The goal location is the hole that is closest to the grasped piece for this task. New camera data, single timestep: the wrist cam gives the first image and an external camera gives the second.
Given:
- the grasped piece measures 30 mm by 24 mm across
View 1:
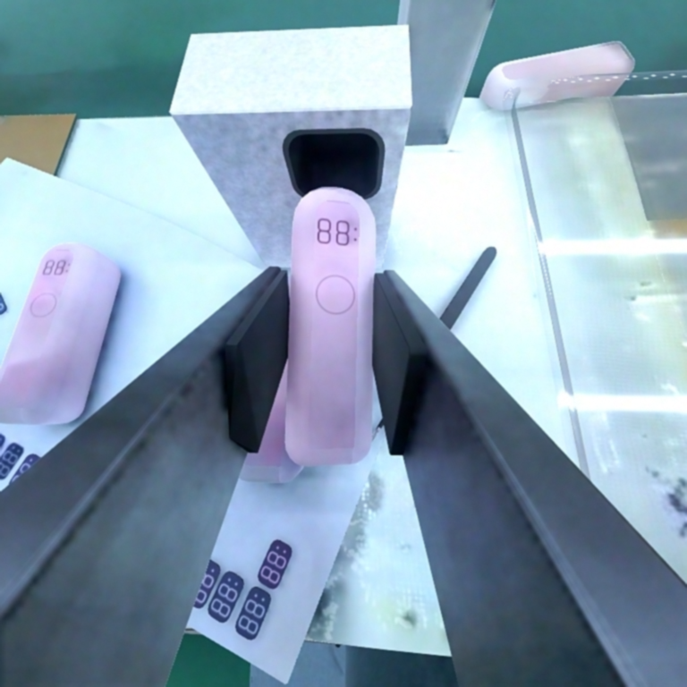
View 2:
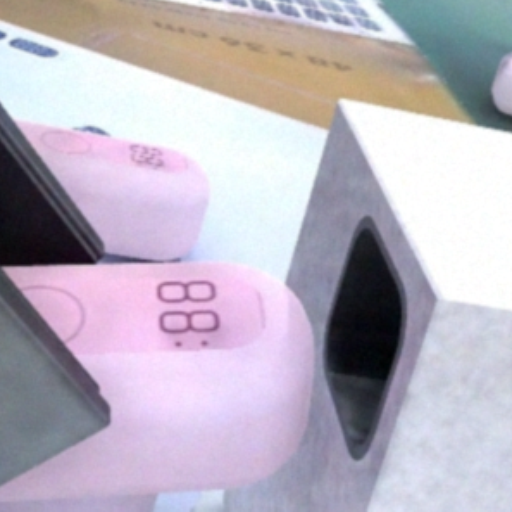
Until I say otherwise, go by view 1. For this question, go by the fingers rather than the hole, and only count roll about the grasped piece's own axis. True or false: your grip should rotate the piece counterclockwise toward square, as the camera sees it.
True

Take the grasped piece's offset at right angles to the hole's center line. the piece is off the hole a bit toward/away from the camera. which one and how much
away, 7.7 mm

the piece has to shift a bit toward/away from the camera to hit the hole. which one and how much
toward, 7.7 mm

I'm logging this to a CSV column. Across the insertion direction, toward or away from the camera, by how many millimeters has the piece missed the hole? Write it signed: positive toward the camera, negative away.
-7.7

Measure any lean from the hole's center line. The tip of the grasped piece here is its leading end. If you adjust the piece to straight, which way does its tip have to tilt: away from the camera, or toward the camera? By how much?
Away from the camera, 12.1 degrees

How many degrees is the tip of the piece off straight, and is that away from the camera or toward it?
12.1°, toward the camera

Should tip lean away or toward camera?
away

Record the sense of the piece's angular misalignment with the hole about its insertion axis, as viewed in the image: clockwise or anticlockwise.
clockwise

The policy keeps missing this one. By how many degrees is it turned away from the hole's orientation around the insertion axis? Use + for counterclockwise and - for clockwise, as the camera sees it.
-12.9°
